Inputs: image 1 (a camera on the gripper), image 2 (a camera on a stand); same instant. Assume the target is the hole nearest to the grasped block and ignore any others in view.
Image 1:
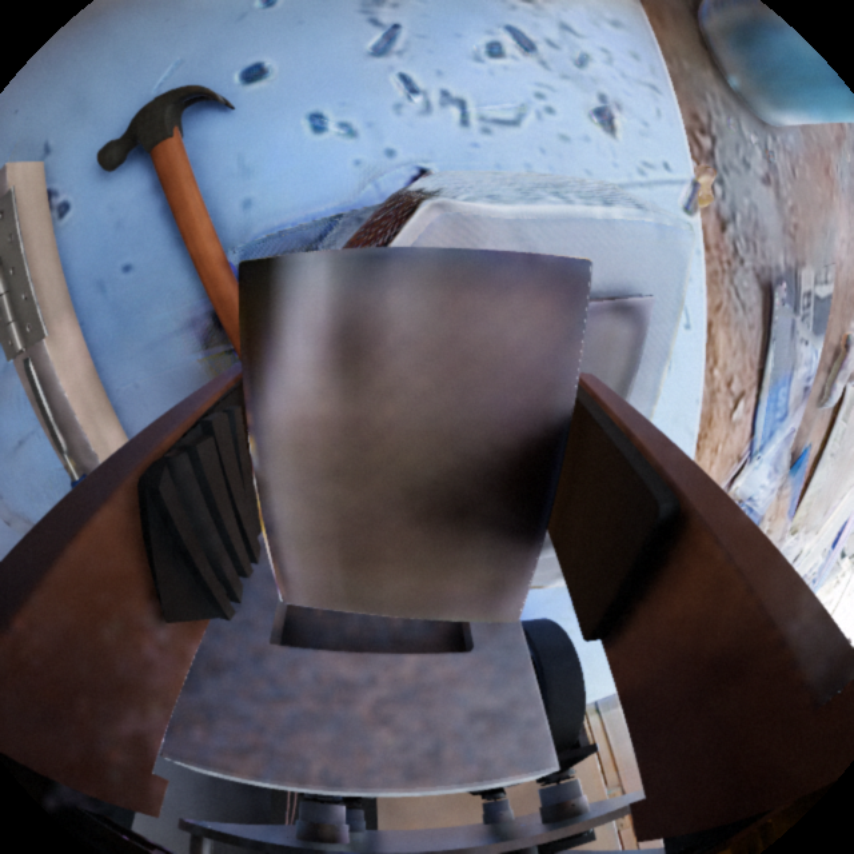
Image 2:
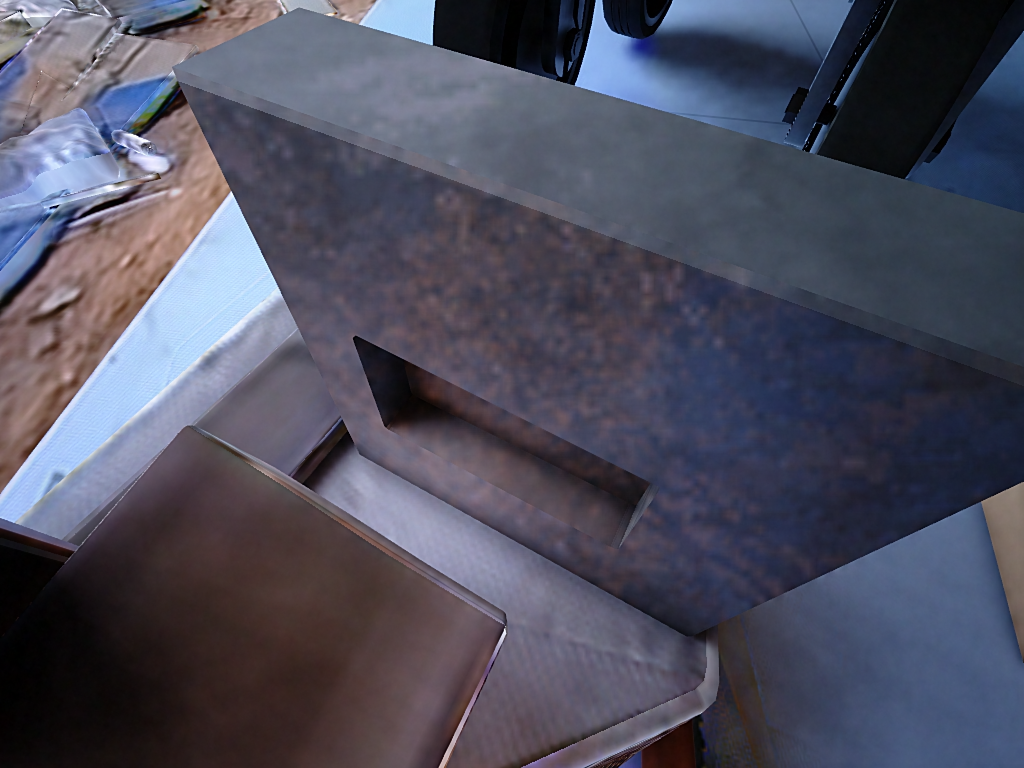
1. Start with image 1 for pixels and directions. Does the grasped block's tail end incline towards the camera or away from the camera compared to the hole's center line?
Away

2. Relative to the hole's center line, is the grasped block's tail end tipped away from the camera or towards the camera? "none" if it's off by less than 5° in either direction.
Away

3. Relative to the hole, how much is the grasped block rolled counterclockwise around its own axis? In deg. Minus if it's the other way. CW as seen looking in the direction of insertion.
-5.0

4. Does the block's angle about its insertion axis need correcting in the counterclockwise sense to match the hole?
Yes.

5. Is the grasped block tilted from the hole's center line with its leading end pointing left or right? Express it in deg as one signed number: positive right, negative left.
-0.1

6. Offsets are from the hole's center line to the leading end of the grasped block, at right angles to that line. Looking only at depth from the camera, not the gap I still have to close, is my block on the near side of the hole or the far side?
It's on the near side.

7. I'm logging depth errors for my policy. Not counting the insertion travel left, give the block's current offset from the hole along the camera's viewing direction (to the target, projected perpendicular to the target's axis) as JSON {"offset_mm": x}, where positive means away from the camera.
{"offset_mm": -7.7}
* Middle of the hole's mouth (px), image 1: (370, 606)
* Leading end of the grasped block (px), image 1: (403, 581)
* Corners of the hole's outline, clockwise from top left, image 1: (286, 560), (458, 562), (474, 651), (268, 648)
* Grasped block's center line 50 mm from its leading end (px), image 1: (409, 353)
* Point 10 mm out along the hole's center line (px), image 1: (369, 586)
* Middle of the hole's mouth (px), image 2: (493, 449)
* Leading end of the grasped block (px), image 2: (365, 522)
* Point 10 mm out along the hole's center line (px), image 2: (463, 495)
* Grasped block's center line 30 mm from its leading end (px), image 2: (227, 739)
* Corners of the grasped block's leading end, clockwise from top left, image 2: (183, 418), (271, 465), (510, 606), (513, 613)
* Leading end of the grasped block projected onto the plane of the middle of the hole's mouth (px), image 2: (450, 406)
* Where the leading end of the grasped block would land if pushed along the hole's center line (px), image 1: (401, 628)

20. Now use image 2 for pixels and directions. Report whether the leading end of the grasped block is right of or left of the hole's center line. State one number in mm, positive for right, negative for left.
-10.3
